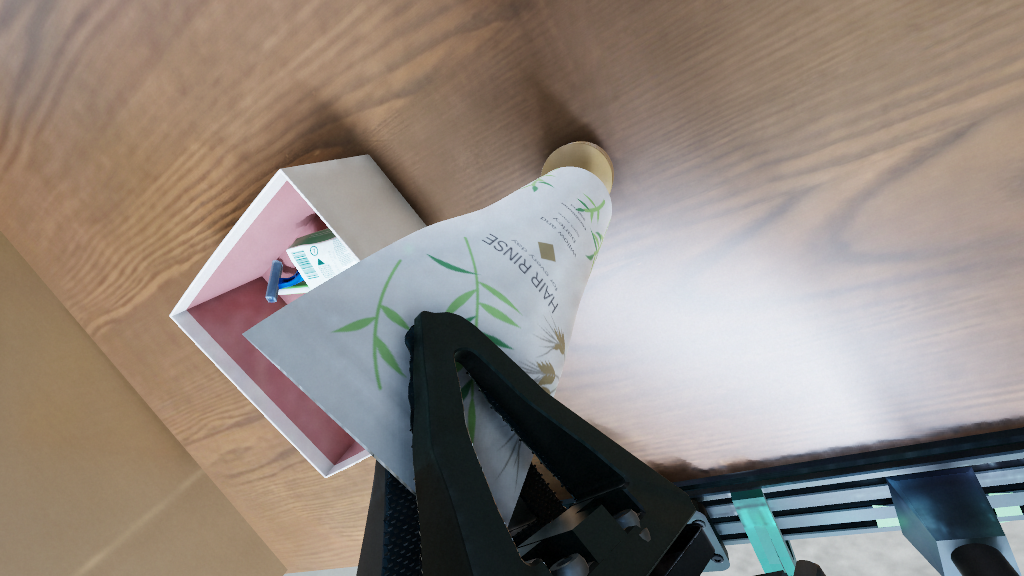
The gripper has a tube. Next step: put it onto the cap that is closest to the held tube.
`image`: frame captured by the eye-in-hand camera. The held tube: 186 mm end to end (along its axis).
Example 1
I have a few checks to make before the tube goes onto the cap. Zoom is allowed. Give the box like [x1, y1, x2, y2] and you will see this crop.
[420, 80, 700, 360]
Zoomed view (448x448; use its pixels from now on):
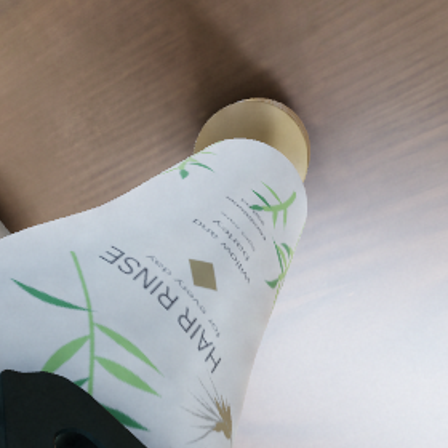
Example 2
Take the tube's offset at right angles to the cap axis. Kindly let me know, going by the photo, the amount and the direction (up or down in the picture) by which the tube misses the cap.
Down, 10.4 mm
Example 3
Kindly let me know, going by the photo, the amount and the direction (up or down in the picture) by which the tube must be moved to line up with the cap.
Up, 10.4 mm
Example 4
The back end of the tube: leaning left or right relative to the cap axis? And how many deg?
4 deg left
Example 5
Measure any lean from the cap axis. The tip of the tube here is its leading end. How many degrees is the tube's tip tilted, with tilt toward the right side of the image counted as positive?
4°
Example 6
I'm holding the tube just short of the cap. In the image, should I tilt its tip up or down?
Down
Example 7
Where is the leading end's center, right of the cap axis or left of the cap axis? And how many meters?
0.0026 m right
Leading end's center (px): [241, 205]
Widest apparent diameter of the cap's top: 120 px
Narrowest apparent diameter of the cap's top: 115 px
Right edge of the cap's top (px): [308, 164]
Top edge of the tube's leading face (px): [243, 137]
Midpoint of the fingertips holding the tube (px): [3, 397]
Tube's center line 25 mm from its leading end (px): [224, 226]
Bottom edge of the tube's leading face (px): [238, 266]
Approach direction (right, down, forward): [0.28, -0.38, 0.88]
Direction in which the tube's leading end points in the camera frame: [0.35, -0.45, 0.82]
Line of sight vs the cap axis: 12 deg
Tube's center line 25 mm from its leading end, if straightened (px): [229, 221]
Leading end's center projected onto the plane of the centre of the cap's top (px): [253, 187]
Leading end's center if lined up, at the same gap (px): [235, 176]
